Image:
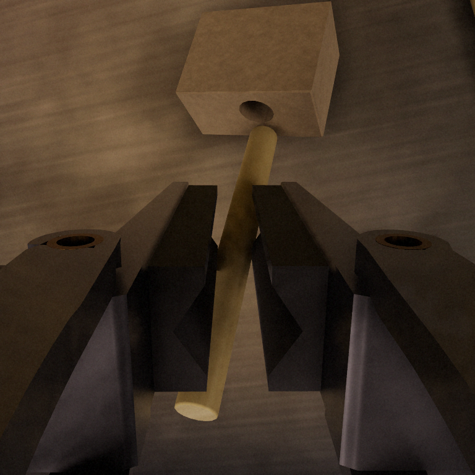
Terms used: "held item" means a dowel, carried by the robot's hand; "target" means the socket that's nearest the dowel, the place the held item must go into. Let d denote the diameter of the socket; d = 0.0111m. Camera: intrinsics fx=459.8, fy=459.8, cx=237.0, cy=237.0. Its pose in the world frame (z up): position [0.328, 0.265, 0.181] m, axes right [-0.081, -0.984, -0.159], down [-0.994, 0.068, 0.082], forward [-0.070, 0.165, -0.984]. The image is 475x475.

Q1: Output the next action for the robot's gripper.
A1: Swing the dowel's back end 20.6° to the far side, pivoting on its leading end. Move the dowel 4.3 mm left and 9.0 mm to the near side. Then slide it straight in.
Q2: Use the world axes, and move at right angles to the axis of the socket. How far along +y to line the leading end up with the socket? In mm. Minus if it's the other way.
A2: 1.6
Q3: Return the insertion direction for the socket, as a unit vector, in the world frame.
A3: [0.88, -0.24, -0.42]
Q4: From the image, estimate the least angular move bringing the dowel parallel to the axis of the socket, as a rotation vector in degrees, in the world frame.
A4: [-7, -19, -3]
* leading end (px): (263, 136)
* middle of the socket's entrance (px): (256, 111)
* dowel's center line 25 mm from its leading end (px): (251, 187)
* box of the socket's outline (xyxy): [239, 100, 273, 122]
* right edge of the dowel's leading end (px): (277, 140)
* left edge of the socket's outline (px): (239, 107)
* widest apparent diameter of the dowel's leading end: 28 px
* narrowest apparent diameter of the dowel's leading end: 22 px
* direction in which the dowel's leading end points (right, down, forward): [0.19, -0.76, 0.63]
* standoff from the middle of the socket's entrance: 2.6 mm
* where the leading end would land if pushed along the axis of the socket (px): (265, 130)
